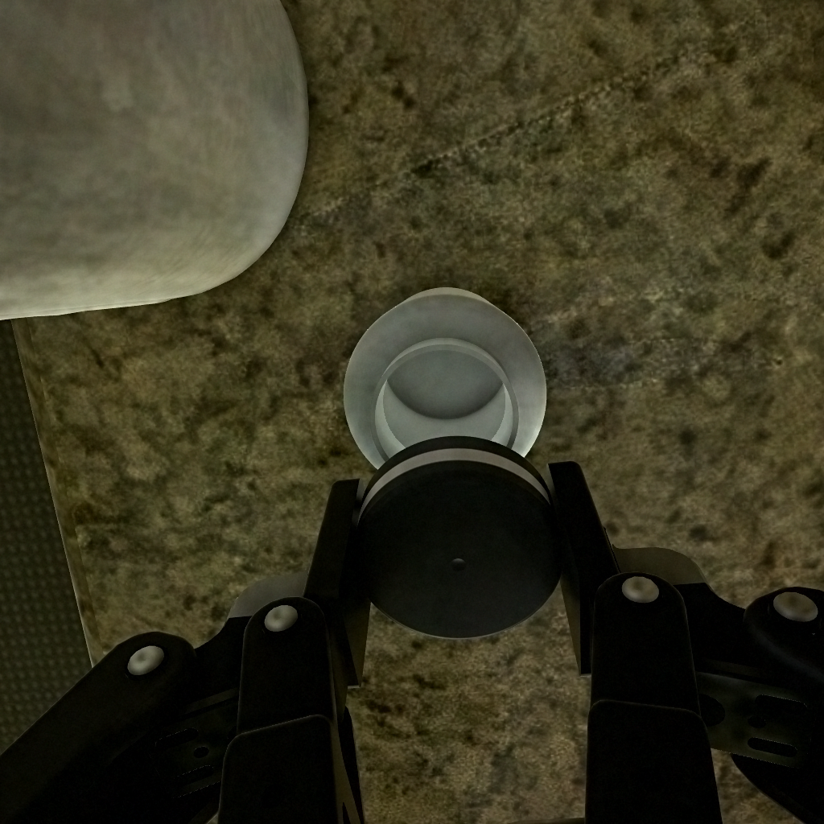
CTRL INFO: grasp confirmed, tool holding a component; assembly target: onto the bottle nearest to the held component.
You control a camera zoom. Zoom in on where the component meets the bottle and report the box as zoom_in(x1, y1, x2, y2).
zoom_in(220, 320, 720, 820)
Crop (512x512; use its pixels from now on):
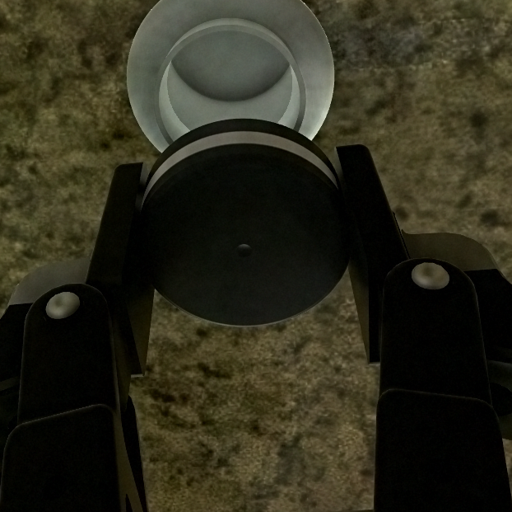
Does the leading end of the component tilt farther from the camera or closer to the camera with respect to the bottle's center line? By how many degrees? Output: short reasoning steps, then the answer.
If it were straight, the component would be seen about 22° from end-on
It's seen about 36° from end-on
Its rear end leans 36 - 22 = 14° farther from the camera, so its leading end points closer to the camera
Final answer: Closer, 14°
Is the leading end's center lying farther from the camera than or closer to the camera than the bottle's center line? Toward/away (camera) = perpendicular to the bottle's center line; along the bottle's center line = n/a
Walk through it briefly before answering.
Leading end at (242, 203), bottle at (228, 101)
Gap along the axis ≈ 7.2 mm
Pushed straight on, it lands at (241, 190)
Its miss has a component of 89.4 px farther from the camera
Scale that way ≈ 4.57 px/mm
Offset = 89.4 / 4.57 = 19.6 mm
Final answer: Farther
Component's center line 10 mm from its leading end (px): (243, 235)
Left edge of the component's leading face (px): (144, 204)
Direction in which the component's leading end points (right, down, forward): [0.04, -0.44, 0.90]
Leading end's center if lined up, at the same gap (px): (228, 109)
